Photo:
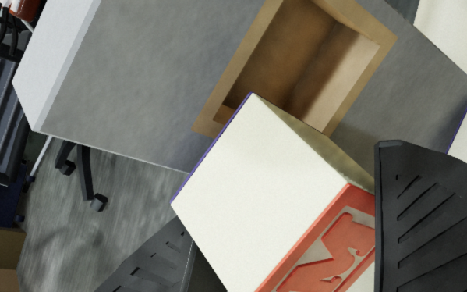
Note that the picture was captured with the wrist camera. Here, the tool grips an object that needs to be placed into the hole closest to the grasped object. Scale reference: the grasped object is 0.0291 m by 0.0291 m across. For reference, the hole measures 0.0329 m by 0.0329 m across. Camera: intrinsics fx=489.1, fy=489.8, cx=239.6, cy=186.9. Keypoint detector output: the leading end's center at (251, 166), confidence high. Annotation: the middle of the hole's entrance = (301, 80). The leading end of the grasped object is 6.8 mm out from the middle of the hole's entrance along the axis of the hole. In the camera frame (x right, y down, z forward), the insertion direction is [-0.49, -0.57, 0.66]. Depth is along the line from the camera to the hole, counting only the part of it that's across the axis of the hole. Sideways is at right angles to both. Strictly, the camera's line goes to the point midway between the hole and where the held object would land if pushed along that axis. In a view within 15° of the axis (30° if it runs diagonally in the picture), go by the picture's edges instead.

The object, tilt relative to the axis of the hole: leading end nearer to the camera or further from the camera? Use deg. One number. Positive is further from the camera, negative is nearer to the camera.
-4.2
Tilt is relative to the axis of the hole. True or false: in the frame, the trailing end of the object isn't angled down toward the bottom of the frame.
False
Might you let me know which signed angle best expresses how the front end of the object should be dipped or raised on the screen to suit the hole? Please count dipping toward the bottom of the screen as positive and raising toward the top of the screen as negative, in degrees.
+1.6°
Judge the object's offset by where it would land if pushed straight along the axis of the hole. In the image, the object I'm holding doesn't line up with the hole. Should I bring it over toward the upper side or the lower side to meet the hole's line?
upper
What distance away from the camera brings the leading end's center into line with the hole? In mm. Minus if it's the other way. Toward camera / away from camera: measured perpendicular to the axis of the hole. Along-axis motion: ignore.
+1
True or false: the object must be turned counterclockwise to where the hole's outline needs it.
True
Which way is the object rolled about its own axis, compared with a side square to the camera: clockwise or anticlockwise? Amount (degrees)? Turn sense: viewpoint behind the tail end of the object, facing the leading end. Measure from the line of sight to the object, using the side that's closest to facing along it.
anticlockwise, 16.9 deg
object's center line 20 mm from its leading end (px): (303, 225)
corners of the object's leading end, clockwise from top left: (250, 89), (324, 134), (252, 224), (168, 202)
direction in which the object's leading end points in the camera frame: [-0.51, -0.61, 0.60]
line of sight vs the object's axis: 51.9 deg
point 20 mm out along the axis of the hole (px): (357, 122)
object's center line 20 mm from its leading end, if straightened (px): (302, 221)
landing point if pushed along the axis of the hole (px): (236, 150)
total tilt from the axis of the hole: 4.5 deg
